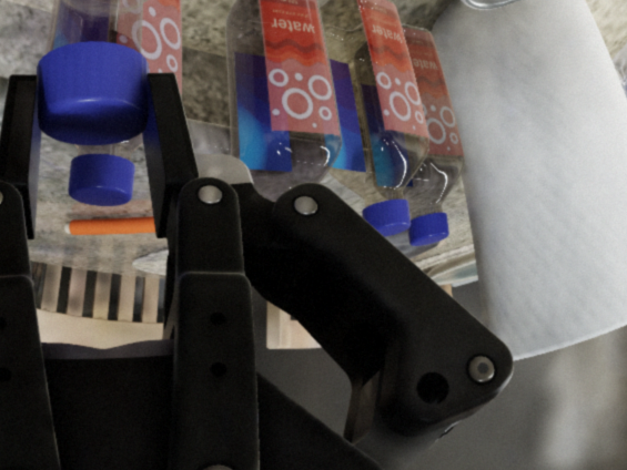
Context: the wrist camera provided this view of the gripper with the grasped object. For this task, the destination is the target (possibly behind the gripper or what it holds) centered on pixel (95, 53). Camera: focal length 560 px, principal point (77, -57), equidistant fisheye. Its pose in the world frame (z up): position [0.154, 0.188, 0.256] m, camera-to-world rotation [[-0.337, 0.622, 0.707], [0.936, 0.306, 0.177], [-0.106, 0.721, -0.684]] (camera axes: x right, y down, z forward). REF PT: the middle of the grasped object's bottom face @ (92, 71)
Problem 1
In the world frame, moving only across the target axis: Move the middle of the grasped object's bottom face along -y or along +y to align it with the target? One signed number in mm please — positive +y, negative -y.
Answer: +0.2
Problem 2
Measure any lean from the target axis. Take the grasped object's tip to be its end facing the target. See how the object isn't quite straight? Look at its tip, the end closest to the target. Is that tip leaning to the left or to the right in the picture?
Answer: Left
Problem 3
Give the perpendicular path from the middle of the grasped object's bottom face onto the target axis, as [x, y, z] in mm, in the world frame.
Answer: [-0.2, 0.2, 0.0]
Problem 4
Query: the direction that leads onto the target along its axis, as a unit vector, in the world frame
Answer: [0.00, 0.00, -1.00]
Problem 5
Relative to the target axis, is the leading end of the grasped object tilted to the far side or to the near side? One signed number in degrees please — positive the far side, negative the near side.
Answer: -1
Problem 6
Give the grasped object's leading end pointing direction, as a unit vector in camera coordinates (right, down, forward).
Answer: [0.00, -0.74, 0.67]
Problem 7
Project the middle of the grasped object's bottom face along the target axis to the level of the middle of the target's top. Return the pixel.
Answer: (94, 53)
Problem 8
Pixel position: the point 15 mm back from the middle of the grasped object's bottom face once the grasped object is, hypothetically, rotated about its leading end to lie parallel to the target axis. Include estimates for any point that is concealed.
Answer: (87, 119)
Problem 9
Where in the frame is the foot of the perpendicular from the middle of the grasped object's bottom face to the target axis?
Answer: (93, 71)
